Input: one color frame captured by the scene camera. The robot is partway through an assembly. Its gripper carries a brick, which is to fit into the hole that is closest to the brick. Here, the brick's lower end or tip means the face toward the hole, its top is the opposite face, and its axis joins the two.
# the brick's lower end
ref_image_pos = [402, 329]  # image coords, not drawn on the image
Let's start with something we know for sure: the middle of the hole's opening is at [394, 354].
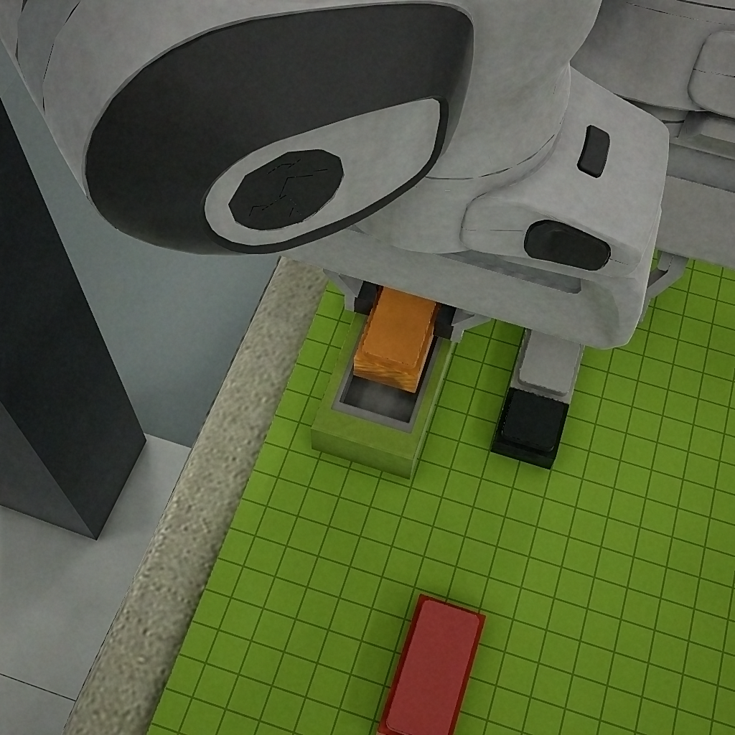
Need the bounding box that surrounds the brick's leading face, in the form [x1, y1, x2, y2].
[353, 269, 449, 393]
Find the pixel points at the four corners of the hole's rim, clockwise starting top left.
[381, 290], [447, 309], [408, 423], [338, 401]
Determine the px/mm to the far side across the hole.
1.7
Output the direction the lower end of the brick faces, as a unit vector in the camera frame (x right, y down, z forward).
[-0.02, 0.43, 0.90]
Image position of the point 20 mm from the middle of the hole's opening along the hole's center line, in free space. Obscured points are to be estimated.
[396, 335]
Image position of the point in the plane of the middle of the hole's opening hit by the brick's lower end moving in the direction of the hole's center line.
[401, 336]
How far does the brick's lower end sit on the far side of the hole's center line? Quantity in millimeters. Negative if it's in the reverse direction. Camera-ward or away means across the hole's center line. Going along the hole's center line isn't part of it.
+10.7
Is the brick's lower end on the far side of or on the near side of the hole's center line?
Far side
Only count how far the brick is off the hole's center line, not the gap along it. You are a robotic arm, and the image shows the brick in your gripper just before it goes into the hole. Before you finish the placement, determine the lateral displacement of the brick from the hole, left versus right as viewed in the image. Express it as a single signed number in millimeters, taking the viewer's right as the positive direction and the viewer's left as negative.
+2.7 mm
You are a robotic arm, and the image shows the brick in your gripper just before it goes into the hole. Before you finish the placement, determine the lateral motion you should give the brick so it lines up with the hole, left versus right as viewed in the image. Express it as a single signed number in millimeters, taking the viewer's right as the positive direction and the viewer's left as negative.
-2.7 mm
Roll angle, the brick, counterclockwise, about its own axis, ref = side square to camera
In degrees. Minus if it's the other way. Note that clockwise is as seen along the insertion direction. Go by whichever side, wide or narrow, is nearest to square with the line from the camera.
-10.7
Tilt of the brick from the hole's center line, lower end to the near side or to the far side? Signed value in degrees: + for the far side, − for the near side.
+2.0
